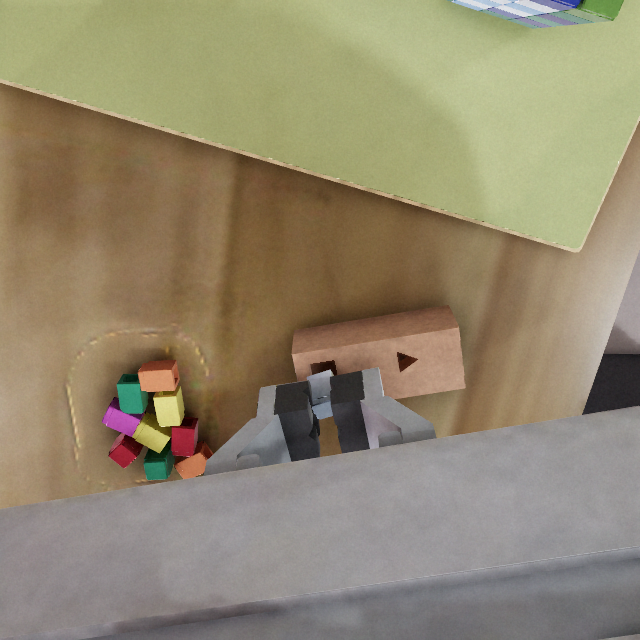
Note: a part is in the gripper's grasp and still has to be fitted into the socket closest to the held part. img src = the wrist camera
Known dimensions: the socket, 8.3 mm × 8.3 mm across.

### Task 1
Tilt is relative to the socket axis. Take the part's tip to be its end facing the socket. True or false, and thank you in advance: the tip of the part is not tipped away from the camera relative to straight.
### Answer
True
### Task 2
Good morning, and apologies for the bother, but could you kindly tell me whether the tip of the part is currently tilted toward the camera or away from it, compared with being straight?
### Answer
Toward
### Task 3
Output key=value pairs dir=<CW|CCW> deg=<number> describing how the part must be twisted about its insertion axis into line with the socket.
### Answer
dir=CW deg=12
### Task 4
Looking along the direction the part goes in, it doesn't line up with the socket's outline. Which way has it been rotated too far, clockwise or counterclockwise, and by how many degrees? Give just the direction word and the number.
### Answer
counterclockwise 12
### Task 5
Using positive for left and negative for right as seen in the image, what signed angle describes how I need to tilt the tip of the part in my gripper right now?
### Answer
-4°
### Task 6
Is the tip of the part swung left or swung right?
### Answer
It's swung left.
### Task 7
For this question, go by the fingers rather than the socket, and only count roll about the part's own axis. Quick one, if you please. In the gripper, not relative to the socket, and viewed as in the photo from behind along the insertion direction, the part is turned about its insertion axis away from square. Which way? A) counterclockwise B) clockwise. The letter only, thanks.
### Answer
A
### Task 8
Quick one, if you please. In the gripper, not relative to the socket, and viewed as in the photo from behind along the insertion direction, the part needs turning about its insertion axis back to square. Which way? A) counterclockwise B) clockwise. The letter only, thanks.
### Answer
B
